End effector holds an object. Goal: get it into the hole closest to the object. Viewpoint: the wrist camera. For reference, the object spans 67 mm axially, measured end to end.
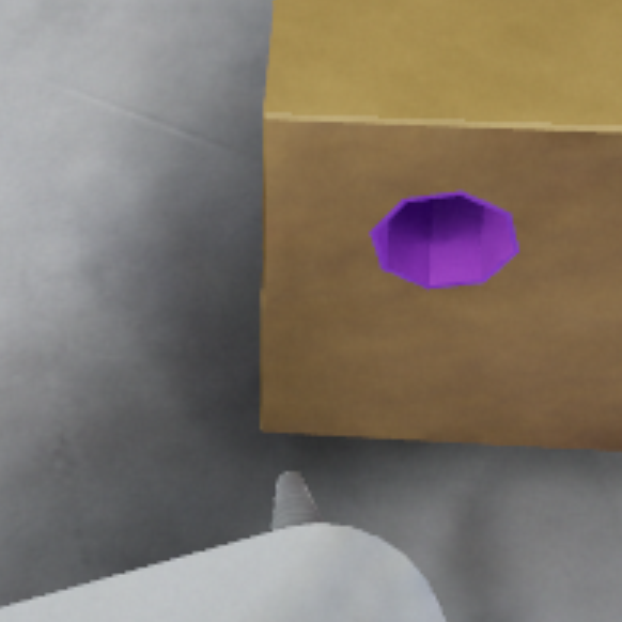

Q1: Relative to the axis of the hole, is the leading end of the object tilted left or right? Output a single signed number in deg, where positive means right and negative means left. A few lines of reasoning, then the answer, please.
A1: Leading end at (288, 476)
10 mm back along its center line: (300, 544)
If it were straight, that would be at (283, 547)
The difference has a component of 17.6 px right
At about 8.58 px/mm, that's 17.6 / 8.58 = 2.1 mm
Its tail end leans asin(2.1 / 10) = 12° that way, so its leading end points left
Answer: -12

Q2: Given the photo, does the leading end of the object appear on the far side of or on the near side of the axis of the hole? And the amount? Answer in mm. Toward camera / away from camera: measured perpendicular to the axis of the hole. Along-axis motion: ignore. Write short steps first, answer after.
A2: Leading end at (288, 476), hole at (444, 241)
Gap along the axis ≈ 27.4 mm
Pushed straight in, it lands at (303, 294)
Its miss has a component of 57.7 px to the far side
Scale that way ≈ 5.29 px/mm
Offset = 57.7 / 5.29 = 10.9 mm
Answer: Far side, 10.9 mm
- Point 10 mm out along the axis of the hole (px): (442, 307)
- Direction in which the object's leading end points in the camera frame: [-0.09, -0.85, 0.52]
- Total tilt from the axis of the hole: 12°
